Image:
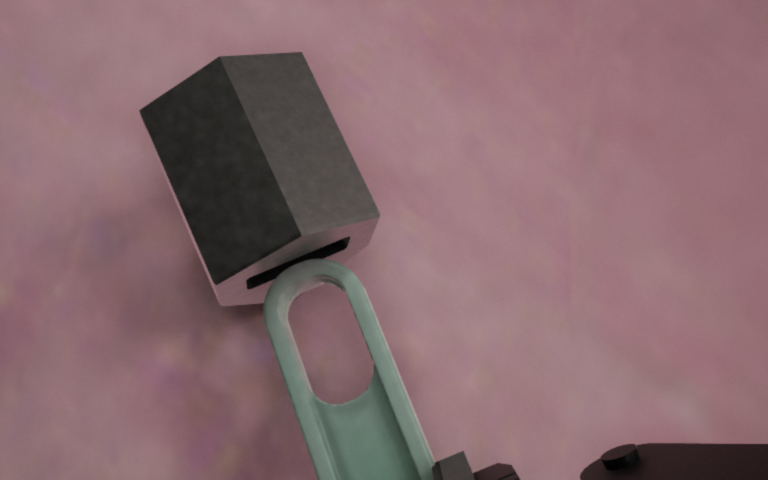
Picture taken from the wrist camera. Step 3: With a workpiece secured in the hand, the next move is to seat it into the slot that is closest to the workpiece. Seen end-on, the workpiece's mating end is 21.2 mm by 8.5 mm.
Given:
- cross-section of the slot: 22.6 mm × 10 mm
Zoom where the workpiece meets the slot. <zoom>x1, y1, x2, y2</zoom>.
<zoom>150, 160, 470, 480</zoom>
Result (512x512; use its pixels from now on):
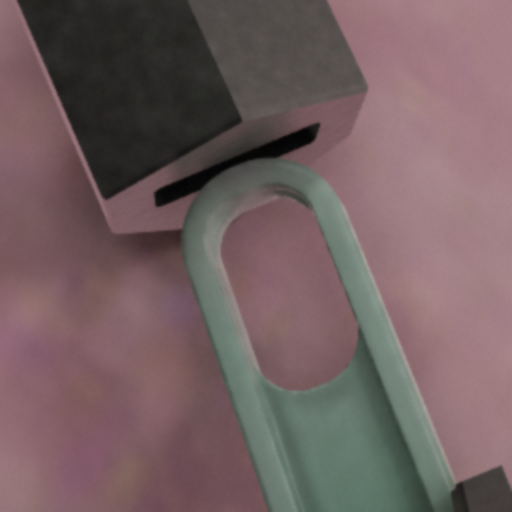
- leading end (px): (241, 171)
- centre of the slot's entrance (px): (237, 165)
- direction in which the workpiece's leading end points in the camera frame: [-0.36, -0.89, 0.28]
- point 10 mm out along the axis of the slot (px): (269, 235)
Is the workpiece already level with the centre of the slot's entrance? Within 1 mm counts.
yes
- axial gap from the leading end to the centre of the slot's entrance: 0.8 mm
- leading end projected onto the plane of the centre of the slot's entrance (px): (239, 165)
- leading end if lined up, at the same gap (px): (240, 170)
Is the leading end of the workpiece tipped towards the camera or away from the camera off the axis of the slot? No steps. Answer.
away
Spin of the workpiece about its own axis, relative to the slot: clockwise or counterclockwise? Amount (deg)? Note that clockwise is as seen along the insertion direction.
counterclockwise, 13°
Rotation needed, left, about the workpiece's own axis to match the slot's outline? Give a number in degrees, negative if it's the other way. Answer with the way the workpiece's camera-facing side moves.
-13
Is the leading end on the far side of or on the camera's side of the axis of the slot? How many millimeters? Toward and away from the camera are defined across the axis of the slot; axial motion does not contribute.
far side, 0.8 mm
